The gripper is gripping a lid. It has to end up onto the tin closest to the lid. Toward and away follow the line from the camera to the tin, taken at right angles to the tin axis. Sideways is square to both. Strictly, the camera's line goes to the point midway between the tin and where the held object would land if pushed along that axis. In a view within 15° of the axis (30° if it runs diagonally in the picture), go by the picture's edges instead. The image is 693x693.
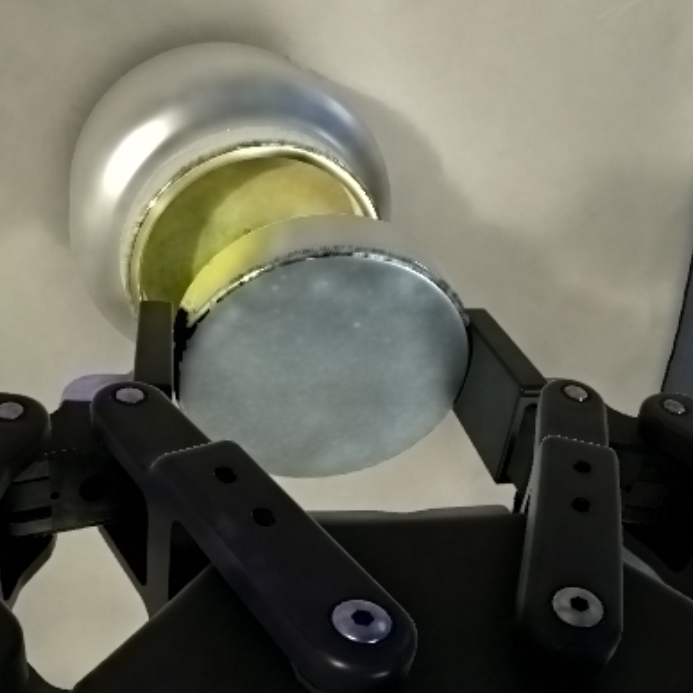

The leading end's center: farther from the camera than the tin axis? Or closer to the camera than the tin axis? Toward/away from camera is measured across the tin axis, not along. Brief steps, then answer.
Leading end at [318, 339], tin at [260, 271]
Gap along the axis ≈ 8.6 mm
Pushed straight on, it lands at [307, 320]
Its miss has a component of 65.0 px farther from the camera
Scale that way ≈ 3.81 px/mm
Offset = 65.0 / 3.81 = 17.1 mm
Answer: Farther
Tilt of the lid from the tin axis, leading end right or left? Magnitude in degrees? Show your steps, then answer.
Leading end at [318, 339]
10 mm back along its center line: [324, 369]
If it were straight, that would be at [332, 364]
The difference has a component of 8.9 px left
At about 4.81 px/mm, that's 8.9 / 4.81 = 1.9 mm
Its rear end leans asin(1.9 / 10) = 11° that way, so its leading end points right
Answer: Right, 11 degrees
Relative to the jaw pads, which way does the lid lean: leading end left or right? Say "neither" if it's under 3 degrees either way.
neither
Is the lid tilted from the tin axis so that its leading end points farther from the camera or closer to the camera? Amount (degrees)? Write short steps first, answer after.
Leading end at [318, 339]
10 mm back along its center line: [324, 369]
If it were straight, that would be at [332, 364]
The difference has a component of 1.7 px farther from the camera
At about 3.75 px/mm, that's 1.7 / 3.75 = 0.5 mm
Its rear end leans asin(0.5 / 10) = 3° that way, so its leading end points closer to the camera
Answer: Closer, 3 degrees
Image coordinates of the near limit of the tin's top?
[197, 158]
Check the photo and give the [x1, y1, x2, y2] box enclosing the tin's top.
[124, 141, 387, 383]
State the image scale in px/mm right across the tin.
4.6
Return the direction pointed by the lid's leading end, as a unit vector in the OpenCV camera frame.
[0.02, -0.54, 0.84]
